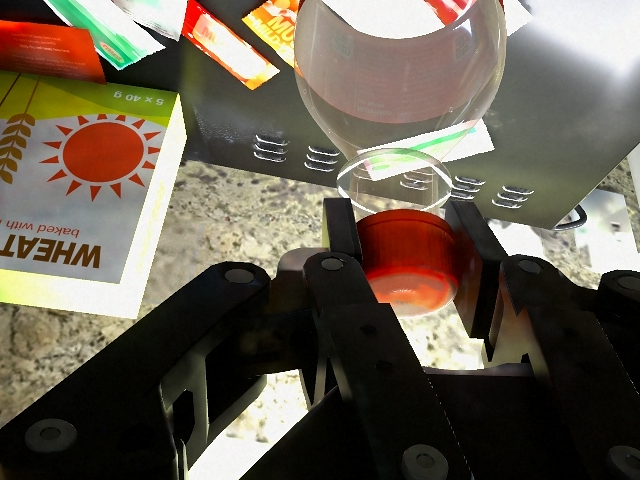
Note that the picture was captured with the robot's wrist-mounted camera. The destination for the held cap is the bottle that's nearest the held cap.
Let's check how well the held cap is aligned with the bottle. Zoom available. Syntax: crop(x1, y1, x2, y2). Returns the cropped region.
crop(260, 110, 480, 330)
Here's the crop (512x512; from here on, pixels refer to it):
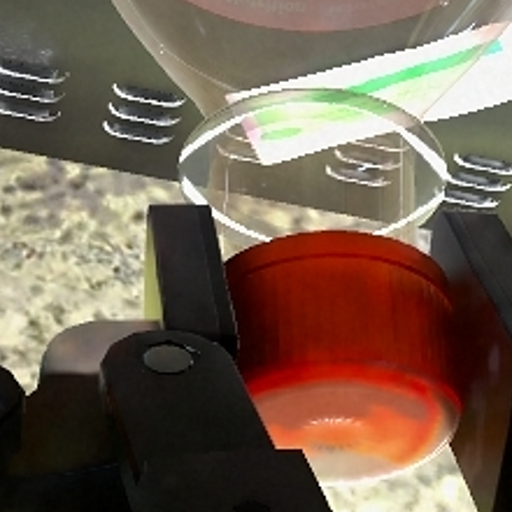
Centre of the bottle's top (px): (310, 185)
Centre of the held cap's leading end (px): (322, 305)
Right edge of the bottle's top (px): (447, 186)
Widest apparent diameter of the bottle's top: 268 px
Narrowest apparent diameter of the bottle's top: 163 px
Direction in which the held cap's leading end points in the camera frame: [0.01, -0.83, 0.55]
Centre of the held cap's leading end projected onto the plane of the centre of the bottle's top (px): (324, 185)
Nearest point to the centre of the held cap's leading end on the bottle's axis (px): (308, 305)

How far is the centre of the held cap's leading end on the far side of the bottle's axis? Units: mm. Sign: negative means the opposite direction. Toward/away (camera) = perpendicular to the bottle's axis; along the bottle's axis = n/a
0.0
